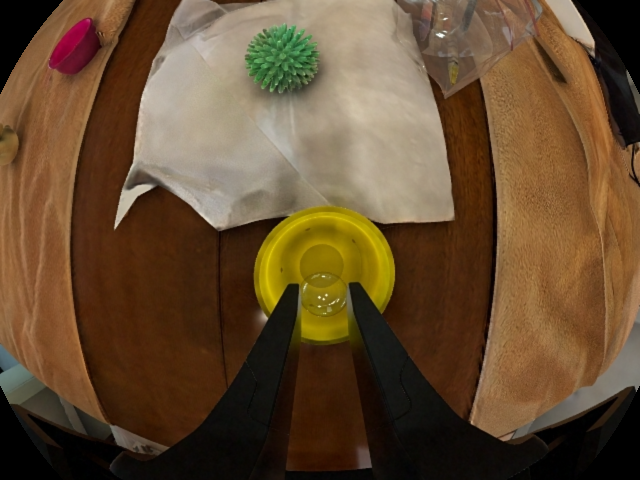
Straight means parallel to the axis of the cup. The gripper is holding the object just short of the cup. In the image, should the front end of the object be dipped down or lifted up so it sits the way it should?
down
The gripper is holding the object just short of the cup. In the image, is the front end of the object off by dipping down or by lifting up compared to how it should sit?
up
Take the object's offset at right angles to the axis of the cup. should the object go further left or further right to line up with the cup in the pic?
further right
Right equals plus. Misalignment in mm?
-1.3 mm
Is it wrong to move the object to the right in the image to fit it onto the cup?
No
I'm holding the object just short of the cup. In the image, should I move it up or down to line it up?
up
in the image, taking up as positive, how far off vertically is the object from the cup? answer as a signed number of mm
-4.2 mm
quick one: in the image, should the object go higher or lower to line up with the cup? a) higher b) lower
a
